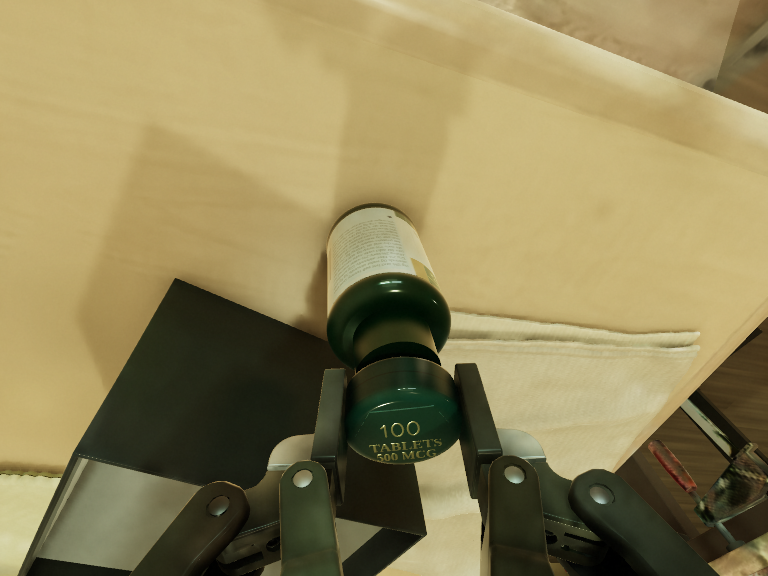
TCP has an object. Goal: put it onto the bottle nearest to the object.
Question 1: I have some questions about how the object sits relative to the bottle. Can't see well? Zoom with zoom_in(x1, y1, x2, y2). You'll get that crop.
zoom_in(330, 310, 510, 490)
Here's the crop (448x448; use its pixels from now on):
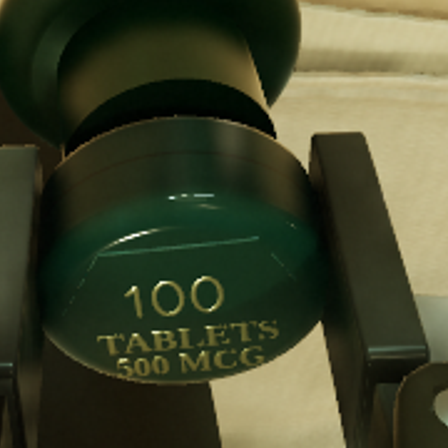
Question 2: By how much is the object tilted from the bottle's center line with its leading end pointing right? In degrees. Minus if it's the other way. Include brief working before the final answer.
Leading end at (175, 211)
10 mm back along its center line: (181, 270)
If it were straight, that would be at (186, 268)
The difference has a component of 5.7 px left
At about 7.47 px/mm, that's 5.7 / 7.47 = 0.8 mm
Its back end leans asin(0.8 / 10) = 5° that way, so its leading end points right
So: 5
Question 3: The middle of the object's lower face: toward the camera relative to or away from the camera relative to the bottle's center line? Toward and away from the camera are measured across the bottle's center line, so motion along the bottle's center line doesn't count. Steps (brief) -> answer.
Leading end at (175, 211), bottle at (171, 160)
Gap along the axis ≈ 3.9 mm
Pushed straight on, it lands at (171, 190)
Its miss has a component of 29.3 px away from the camera
Scale that way ≈ 4.84 px/mm
Offset = 29.3 / 4.84 = 6.1 mm
So: Away
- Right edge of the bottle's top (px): (278, 139)
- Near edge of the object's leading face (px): (156, 114)
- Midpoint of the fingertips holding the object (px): (176, 187)
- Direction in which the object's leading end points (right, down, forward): [-0.04, -0.58, 0.81]
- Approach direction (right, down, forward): [-0.12, -0.55, 0.83]
